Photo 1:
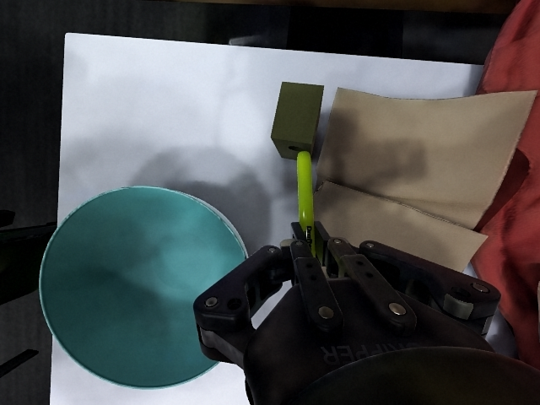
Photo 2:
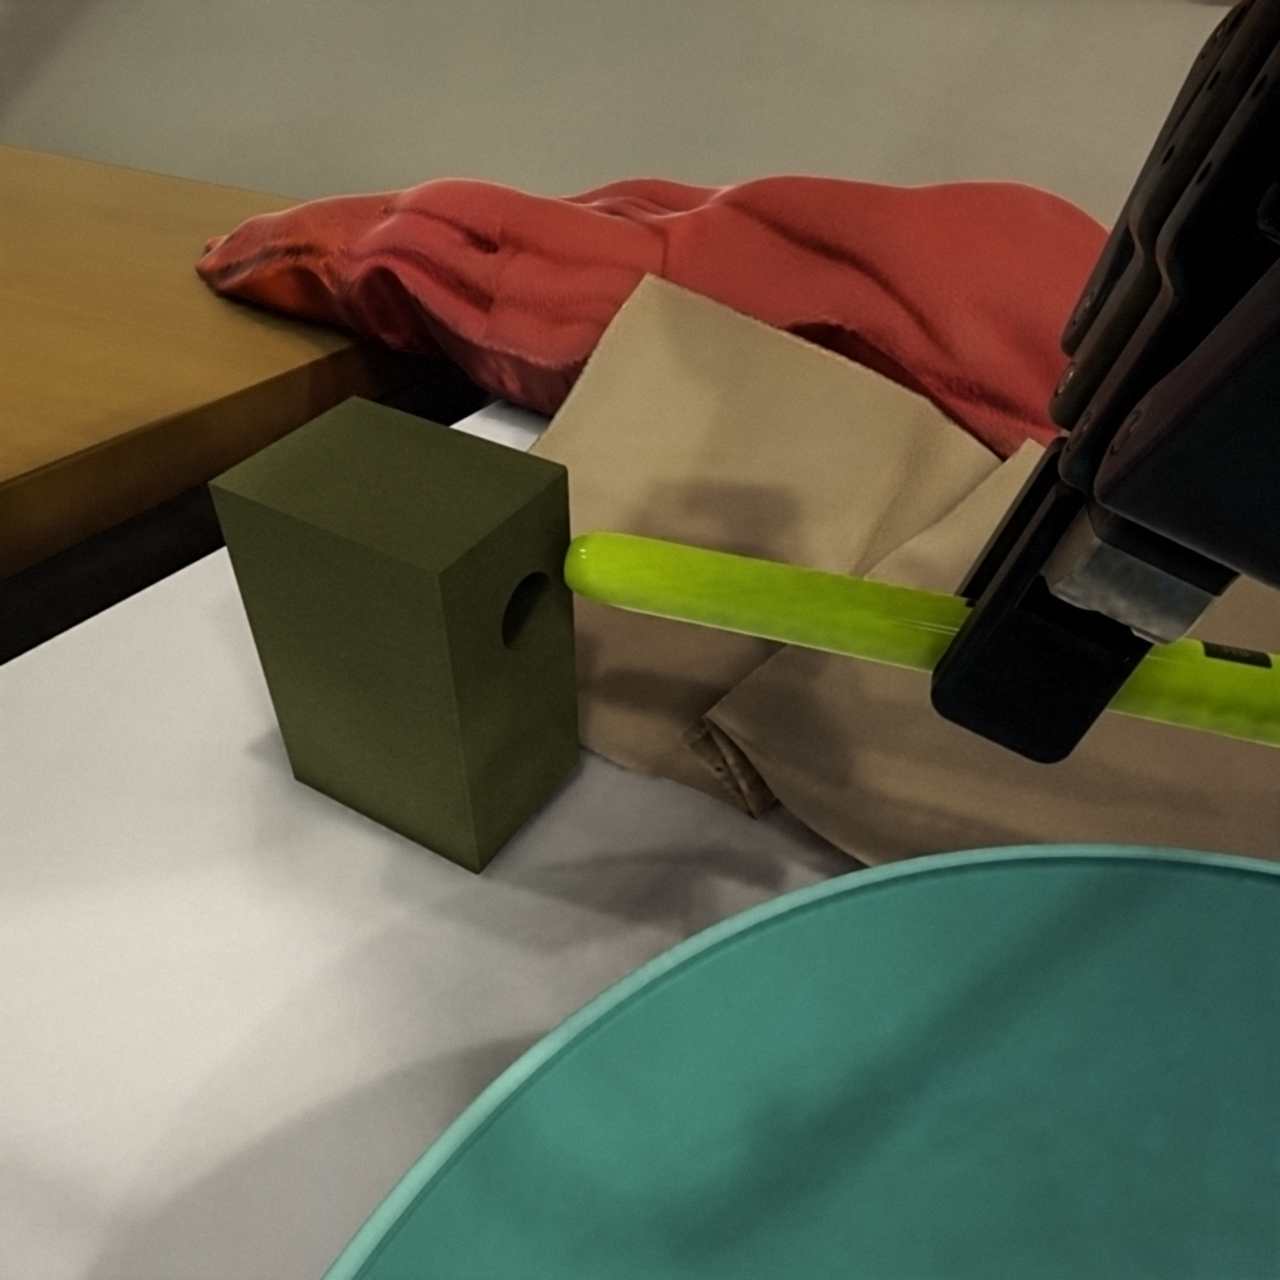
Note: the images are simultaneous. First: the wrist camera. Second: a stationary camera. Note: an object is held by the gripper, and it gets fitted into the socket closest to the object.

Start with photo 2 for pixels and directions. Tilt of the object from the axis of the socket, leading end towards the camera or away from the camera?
Towards

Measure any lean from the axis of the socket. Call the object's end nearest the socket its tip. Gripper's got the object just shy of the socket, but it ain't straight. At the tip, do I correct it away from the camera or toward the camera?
Away

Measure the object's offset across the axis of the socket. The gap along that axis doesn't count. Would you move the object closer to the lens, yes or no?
Yes

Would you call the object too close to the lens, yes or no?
No

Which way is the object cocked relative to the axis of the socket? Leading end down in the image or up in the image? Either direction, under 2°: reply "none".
Down

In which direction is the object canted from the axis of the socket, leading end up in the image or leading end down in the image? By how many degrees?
Down, 9°

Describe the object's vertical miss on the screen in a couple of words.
Too far up
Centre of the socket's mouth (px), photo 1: [295, 148]
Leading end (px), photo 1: [303, 152]
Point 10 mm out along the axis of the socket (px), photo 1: [293, 159]
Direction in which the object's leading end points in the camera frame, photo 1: [-0.05, -1.00, 0.00]
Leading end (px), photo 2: [570, 560]
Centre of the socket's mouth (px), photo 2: [527, 612]
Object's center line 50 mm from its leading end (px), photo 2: [881, 621]
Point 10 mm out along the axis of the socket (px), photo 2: [579, 632]
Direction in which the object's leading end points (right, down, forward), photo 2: [-0.96, -0.20, 0.20]
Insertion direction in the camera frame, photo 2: [-0.86, -0.34, 0.39]
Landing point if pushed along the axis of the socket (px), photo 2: [552, 553]
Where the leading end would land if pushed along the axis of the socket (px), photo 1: [304, 147]
